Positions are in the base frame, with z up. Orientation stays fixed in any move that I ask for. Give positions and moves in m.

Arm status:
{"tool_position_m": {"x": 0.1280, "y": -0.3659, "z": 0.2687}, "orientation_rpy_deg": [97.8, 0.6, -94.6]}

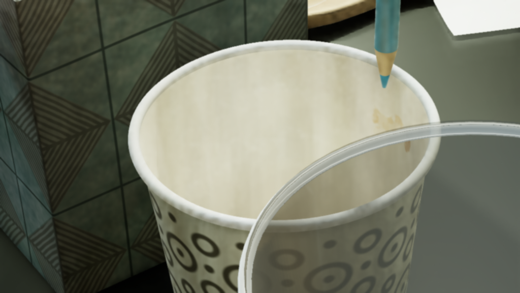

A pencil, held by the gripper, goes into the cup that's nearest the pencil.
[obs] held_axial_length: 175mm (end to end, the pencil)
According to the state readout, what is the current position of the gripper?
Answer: {"x": 0.1280, "y": -0.3659, "z": 0.2687}
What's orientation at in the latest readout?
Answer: [97.8, 0.6, -94.6]
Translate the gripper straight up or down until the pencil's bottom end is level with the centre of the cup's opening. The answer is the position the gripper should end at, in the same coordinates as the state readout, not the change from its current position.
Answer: {"x": 0.1280, "y": -0.3659, "z": 0.2679}
